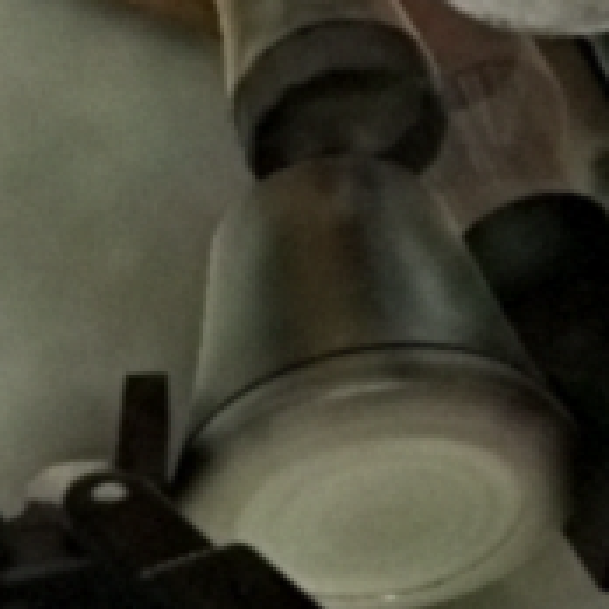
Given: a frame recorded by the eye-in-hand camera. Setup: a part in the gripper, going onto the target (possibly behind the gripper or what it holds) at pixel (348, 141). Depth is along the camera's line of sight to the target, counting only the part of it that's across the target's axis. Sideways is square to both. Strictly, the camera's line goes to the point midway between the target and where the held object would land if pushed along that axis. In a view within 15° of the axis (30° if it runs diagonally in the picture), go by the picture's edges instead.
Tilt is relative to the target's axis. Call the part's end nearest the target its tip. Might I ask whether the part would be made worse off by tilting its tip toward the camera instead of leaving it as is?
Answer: No
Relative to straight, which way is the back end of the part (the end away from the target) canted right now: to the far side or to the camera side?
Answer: Camera side
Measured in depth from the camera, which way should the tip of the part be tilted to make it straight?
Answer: Toward the camera
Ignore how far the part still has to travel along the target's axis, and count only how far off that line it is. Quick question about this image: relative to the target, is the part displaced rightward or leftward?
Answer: It's displaced leftward.
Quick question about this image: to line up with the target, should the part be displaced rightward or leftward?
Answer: It should be displaced rightward.
